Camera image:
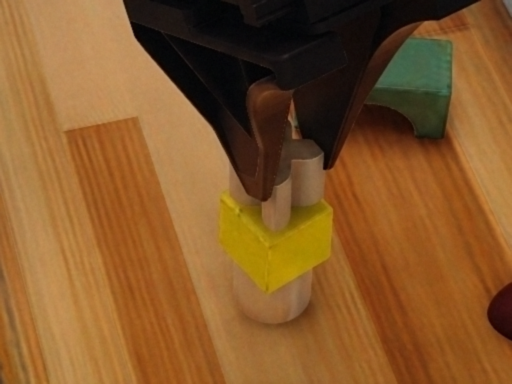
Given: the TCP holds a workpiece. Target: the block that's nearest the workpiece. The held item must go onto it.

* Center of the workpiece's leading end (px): (276, 195)
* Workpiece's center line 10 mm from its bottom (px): (276, 177)
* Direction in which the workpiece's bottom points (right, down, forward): [-0.01, 0.64, 0.77]
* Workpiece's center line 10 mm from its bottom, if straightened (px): (277, 177)
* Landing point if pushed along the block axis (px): (276, 201)
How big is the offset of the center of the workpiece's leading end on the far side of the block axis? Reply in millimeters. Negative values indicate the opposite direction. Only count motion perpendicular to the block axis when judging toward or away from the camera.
-0.6
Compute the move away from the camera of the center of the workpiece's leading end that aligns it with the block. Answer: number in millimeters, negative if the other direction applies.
0.6
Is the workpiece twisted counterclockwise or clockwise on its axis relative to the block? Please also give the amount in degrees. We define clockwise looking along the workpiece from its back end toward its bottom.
Counterclockwise, 7.0°
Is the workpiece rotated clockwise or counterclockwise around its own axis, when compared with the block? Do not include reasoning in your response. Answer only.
Counterclockwise
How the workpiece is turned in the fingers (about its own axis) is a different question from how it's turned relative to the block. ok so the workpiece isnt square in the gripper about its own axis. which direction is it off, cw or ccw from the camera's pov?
ccw
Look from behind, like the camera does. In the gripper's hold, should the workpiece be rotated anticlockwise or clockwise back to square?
It should be rotated clockwise by 10.6 degrees.
